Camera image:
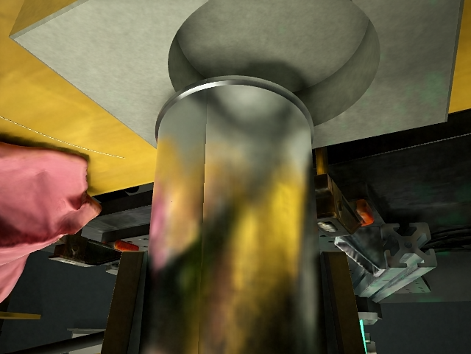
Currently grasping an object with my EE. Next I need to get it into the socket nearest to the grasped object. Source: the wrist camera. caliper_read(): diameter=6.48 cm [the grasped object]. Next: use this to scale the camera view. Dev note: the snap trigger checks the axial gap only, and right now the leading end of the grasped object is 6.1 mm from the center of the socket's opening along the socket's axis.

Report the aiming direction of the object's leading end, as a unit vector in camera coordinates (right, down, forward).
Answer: [0.01, -0.82, 0.58]

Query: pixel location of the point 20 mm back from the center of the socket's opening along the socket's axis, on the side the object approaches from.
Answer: [272, 127]

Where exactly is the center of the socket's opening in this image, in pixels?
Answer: [270, 78]

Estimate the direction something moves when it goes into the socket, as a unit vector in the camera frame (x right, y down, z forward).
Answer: [0.03, -0.90, 0.44]

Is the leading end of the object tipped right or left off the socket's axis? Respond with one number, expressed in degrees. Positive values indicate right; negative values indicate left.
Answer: -1

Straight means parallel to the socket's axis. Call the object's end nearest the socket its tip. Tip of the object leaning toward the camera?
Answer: No

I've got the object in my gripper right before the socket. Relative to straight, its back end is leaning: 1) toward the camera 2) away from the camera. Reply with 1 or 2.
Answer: 1

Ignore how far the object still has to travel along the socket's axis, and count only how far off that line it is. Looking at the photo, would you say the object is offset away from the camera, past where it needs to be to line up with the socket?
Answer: Yes

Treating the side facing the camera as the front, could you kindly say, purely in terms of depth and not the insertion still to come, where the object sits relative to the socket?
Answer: Behind it

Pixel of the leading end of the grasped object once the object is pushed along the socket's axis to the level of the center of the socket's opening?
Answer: [234, 127]

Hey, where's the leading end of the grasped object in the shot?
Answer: [234, 139]

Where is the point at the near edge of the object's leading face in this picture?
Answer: [230, 75]
